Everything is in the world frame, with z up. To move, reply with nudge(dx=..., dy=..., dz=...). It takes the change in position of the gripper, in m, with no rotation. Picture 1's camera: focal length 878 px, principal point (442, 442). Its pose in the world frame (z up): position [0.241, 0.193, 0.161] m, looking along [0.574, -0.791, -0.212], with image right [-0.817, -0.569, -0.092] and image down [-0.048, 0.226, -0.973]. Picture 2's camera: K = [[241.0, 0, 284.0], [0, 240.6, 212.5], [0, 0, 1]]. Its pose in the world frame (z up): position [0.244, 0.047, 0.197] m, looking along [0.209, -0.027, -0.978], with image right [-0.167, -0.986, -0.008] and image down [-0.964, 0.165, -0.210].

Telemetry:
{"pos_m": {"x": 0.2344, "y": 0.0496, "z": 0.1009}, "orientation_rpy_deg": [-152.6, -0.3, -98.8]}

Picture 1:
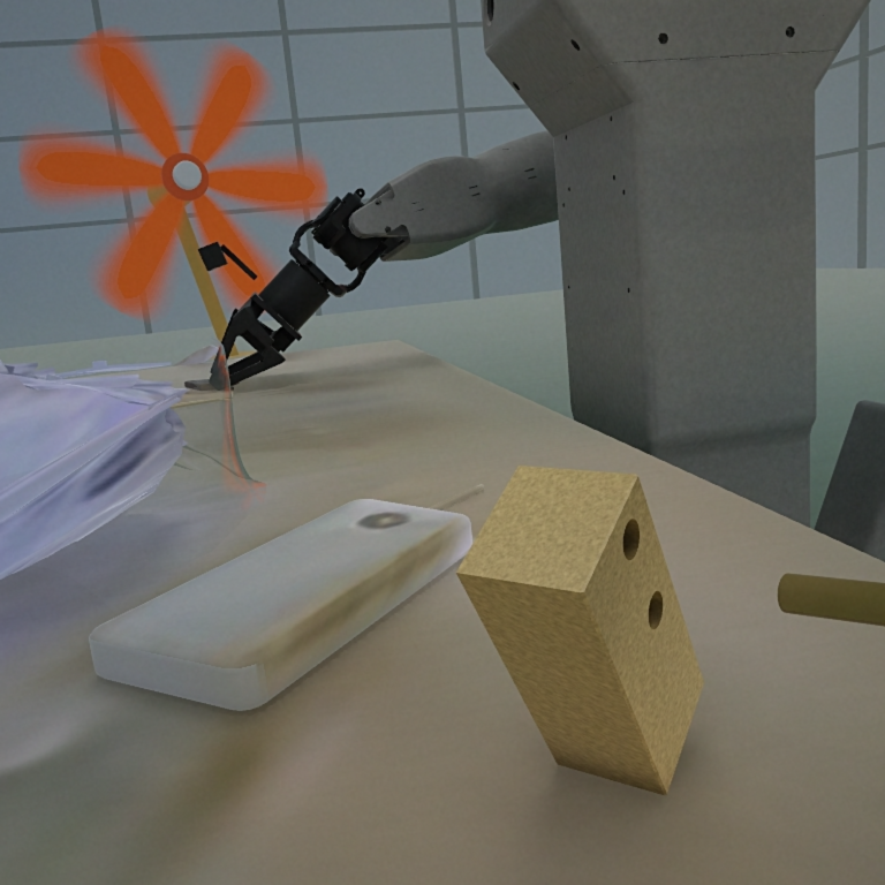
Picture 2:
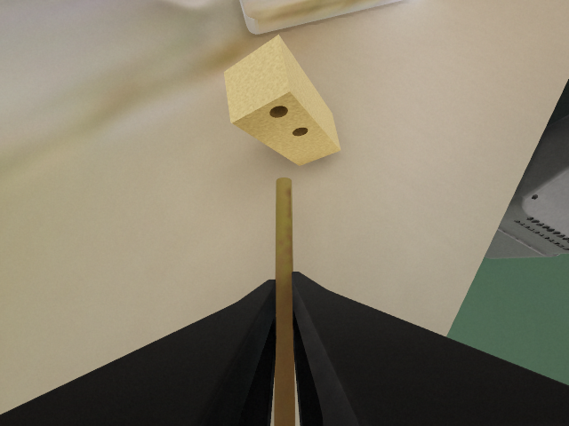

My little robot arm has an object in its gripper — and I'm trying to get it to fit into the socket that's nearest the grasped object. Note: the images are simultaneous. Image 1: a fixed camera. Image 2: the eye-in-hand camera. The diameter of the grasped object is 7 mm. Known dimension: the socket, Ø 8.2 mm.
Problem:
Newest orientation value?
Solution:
[-152.6, -0.3, -98.8]
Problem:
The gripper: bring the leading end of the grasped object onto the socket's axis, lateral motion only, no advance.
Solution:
nudge(dx=0.0000, dy=-0.0028, dz=0.0055)
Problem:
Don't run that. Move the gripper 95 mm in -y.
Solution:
nudge(dx=0.0000, dy=-0.0950, dz=0.0000)
